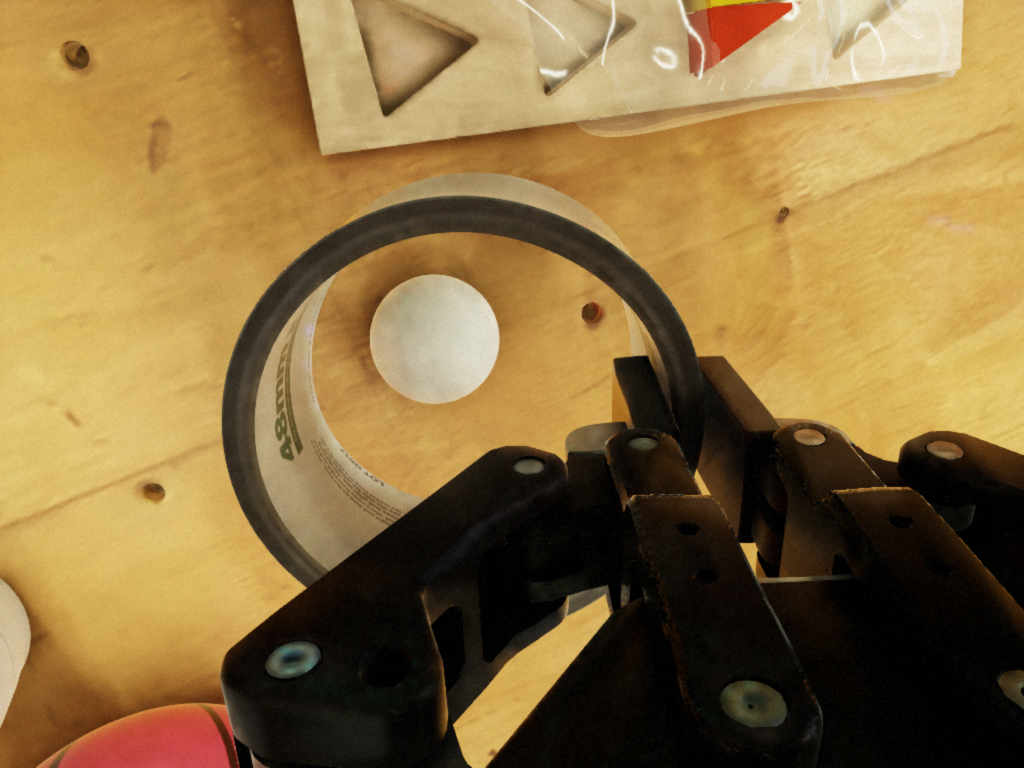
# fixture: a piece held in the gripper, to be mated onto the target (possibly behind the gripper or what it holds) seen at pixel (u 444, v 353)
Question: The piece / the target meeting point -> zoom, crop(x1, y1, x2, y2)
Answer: crop(110, 0, 690, 580)
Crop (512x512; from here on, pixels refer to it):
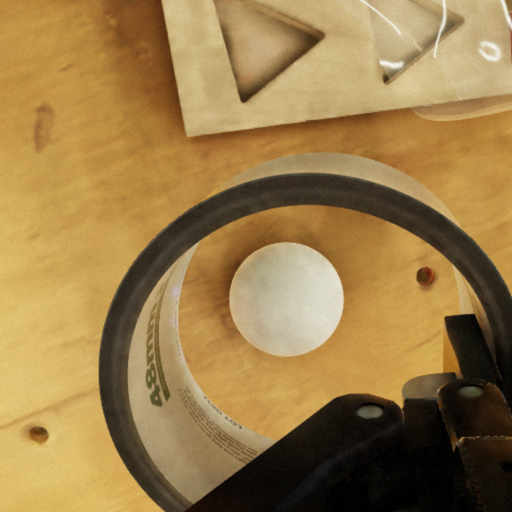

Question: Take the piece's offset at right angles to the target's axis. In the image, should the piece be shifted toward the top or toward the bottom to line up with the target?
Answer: Toward the bottom

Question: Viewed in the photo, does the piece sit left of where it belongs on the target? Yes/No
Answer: No

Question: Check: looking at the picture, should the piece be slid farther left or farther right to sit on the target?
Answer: Farther left

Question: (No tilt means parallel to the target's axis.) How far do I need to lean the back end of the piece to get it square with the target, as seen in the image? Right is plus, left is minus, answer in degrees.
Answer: 12.7°

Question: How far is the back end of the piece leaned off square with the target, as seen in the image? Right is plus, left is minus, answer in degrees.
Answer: -12.7°

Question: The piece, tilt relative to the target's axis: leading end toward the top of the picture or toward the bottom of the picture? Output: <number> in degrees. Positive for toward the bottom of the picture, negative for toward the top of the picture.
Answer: -3.4

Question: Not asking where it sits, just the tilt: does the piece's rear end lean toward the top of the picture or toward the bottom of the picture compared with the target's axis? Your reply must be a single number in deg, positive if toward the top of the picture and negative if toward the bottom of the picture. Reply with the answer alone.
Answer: -3.4
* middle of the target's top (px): [295, 312]
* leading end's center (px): [316, 317]
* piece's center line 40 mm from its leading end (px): [308, 369]
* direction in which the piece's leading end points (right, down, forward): [-0.01, -0.32, 0.95]
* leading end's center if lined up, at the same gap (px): [313, 340]
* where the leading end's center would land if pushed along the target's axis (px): [297, 291]
